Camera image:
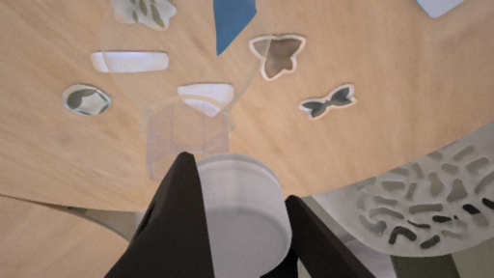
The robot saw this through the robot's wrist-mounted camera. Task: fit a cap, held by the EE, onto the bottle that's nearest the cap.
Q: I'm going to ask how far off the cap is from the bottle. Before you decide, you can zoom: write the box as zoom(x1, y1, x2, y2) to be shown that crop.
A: zoom(110, 38, 350, 278)
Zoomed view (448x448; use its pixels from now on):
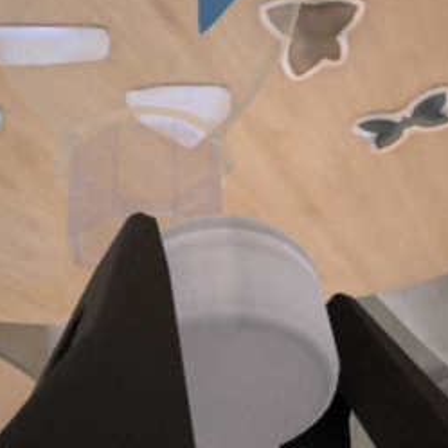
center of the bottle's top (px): (148, 247)
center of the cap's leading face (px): (217, 285)
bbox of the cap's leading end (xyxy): [120, 208, 313, 350]
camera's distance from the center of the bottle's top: 11.5 cm
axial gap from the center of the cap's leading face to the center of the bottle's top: 8.2 mm
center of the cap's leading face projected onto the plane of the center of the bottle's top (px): (214, 240)
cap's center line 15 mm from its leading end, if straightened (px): (224, 377)
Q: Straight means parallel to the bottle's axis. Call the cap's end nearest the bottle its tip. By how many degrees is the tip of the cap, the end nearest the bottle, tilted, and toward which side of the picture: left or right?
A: 1.9° to the right
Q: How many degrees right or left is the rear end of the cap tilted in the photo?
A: 1.9° left.
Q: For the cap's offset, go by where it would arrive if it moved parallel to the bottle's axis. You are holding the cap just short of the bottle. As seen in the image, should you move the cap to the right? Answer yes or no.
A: No
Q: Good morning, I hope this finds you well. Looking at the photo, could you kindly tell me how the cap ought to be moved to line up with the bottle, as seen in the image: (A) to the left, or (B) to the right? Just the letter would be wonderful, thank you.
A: A
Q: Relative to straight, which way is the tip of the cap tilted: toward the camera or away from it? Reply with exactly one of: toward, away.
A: away
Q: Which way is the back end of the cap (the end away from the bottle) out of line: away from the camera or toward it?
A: Toward it
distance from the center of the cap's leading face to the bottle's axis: 11.2 mm
